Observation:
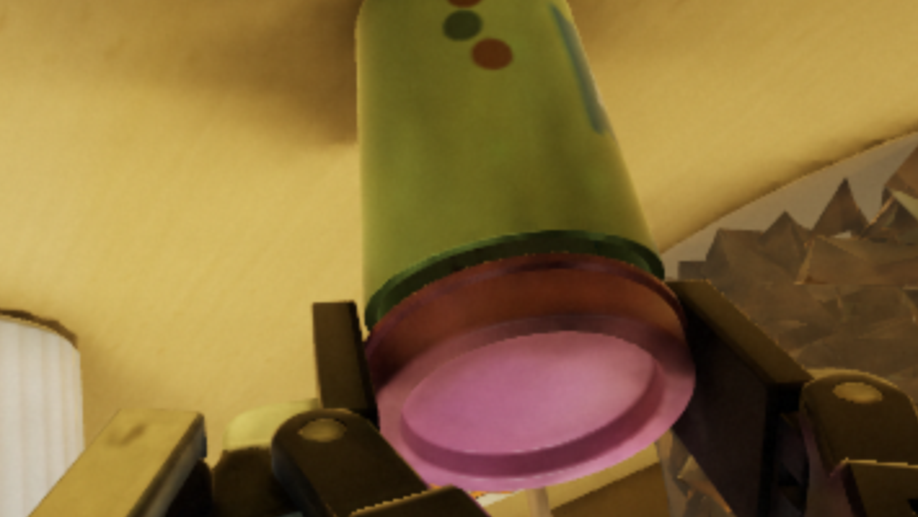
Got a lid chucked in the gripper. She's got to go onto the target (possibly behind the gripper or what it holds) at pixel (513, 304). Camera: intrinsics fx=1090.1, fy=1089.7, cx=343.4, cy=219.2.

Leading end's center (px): [519, 358]
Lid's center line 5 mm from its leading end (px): [525, 387]
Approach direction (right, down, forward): [-0.10, -0.87, 0.49]
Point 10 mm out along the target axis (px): [524, 366]
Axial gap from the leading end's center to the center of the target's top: 7.5 mm
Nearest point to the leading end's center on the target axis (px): [521, 350]
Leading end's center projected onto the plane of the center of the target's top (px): [510, 313]
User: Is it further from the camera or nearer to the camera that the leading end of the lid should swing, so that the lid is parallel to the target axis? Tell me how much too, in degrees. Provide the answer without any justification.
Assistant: 12° nearer
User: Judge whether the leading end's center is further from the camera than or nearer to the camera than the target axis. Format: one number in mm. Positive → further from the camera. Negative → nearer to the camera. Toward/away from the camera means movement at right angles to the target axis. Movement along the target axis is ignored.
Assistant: 3.1
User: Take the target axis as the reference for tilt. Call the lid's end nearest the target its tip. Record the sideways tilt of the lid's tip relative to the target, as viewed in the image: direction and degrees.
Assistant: Left, 2°
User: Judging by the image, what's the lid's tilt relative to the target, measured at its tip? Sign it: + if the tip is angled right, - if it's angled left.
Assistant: -2°
